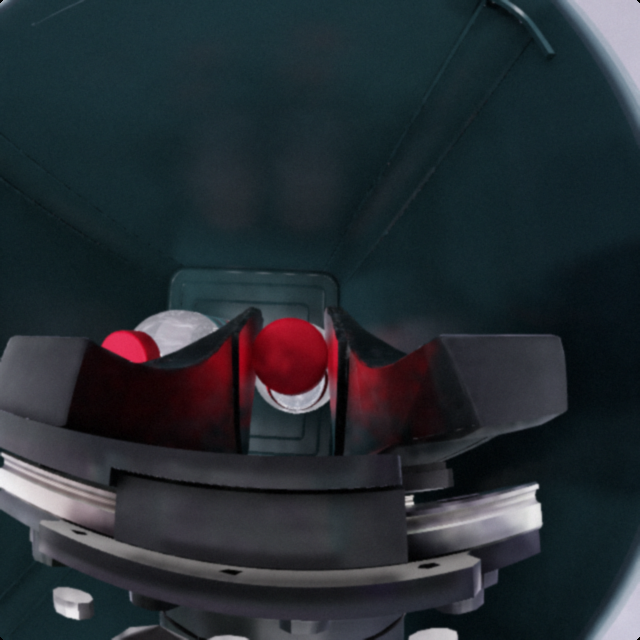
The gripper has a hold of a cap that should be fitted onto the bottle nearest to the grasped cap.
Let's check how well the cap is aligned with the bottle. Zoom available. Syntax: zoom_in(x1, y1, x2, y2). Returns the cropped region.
zoom_in(180, 270, 360, 450)
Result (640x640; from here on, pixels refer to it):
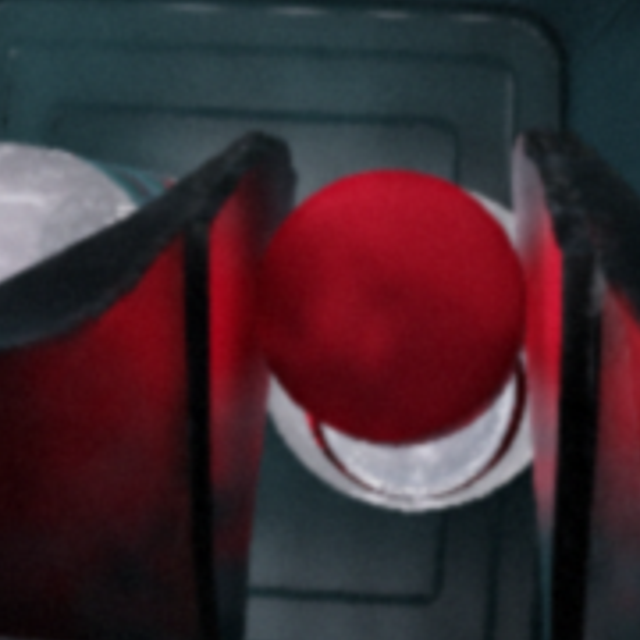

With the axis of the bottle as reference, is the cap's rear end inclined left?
Yes

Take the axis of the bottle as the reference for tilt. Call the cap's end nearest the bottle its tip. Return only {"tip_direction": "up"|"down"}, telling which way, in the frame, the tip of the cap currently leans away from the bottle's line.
{"tip_direction": "down"}

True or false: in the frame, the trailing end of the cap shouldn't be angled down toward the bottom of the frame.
False

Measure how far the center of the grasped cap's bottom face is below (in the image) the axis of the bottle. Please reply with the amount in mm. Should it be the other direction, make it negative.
-11.6

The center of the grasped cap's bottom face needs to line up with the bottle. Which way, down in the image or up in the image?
Down
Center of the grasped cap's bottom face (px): x=398, y=318
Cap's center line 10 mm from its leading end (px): x=390, y=305
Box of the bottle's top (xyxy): [317, 309, 509, 497]
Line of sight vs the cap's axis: 10°

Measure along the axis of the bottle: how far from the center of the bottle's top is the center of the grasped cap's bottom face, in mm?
Unclear when looking along the axis: about 0 to 9 mm. A side view would settle it.
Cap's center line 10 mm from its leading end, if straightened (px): x=396, y=325
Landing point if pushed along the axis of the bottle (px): x=398, y=315
